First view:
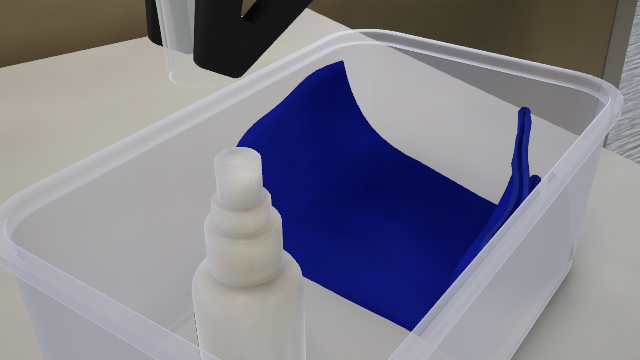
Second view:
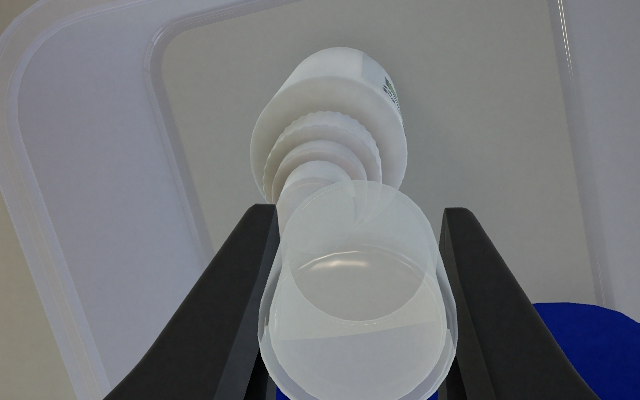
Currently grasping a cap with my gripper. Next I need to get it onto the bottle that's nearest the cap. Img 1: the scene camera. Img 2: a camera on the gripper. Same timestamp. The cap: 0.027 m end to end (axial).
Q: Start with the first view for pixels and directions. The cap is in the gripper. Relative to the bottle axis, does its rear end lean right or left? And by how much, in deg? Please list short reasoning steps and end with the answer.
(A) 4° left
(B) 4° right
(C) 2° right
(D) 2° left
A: Leading end at (207, 73)
10 mm back along its center line: (203, 38)
If it were straight, that would be at (204, 38)
The difference has a component of 1.1 px left
At about 3.75 px/mm, that's 1.1 / 3.75 = 0.3 mm
Its rear end leans asin(0.3 / 10) = 2° that way, so its leading end points right
=> D

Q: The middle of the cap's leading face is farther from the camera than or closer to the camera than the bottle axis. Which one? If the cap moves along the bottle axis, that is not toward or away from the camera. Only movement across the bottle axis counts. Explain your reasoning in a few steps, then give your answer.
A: The first view: leading end at (207, 73), bottle at (237, 156)
The second view: leading end at (358, 254), bottle at (314, 217)
Let g be the gap along the axis, d the offset away from the first view's camera, and s the offset to the right in the first view
s ≈ -6.2 mm
In the first view it looks 23.7 mm out along the axis: 0.87 g + 0.49 d + 0.01 s = 23.7
In the second view it looks 7.0 mm across the axis (right is positive): 0.94 d - 0.33 s = 7.0
Solving: g = 24.3 mm, d = 5.3 mm
=> farther

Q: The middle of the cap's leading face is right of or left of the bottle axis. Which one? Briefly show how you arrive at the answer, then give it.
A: Leading end at (207, 73), bottle at (237, 156)
Gap along the axis ≈ 24.2 mm
Pushed straight on, it lands at (215, 150)
Its miss has a component of 21.4 px left
Scale that way ≈ 3.46 px/mm
Offset = 21.4 / 3.46 = 6.2 mm
=> left

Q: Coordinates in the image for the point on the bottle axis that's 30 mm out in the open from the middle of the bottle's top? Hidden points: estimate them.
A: (229, 59)

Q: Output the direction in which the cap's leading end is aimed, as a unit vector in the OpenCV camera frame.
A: [0.04, 0.85, 0.53]

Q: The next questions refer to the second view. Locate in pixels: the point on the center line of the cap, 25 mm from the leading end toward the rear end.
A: (357, 330)

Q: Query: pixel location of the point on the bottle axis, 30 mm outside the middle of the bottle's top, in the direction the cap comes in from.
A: (298, 286)

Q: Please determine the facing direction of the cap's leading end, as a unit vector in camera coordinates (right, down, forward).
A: [0.05, -0.25, 0.97]

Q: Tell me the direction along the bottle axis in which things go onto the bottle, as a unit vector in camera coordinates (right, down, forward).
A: [0.06, -0.28, 0.96]

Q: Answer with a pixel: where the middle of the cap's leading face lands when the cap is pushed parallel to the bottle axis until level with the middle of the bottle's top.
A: (359, 204)

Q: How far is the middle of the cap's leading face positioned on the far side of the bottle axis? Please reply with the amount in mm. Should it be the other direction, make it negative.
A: -3.4
